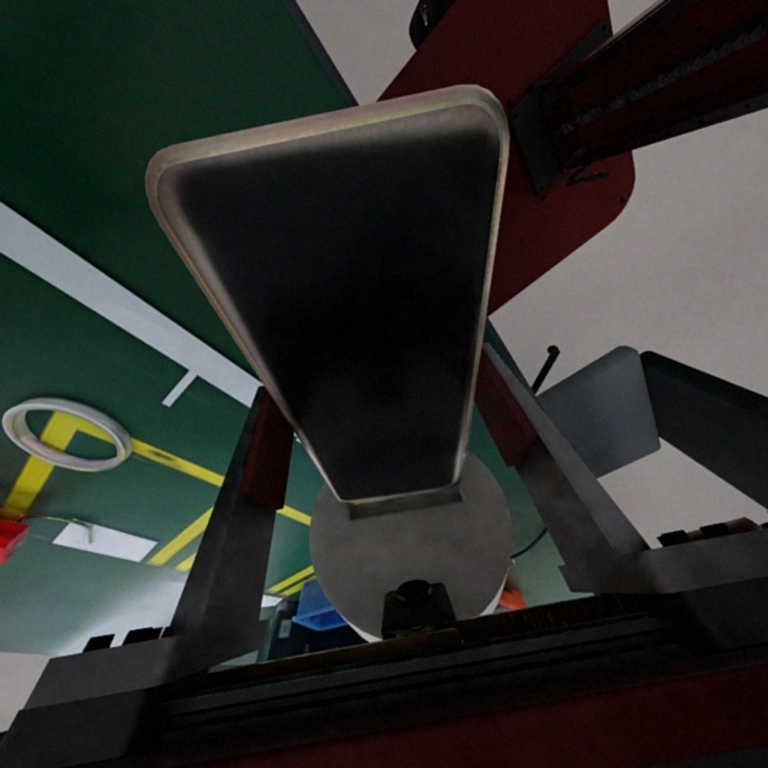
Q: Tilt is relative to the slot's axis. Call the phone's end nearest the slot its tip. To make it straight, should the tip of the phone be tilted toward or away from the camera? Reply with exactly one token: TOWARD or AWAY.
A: TOWARD
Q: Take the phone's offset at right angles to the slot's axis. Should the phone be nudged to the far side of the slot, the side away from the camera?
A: No
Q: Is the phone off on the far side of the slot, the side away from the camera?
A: Yes
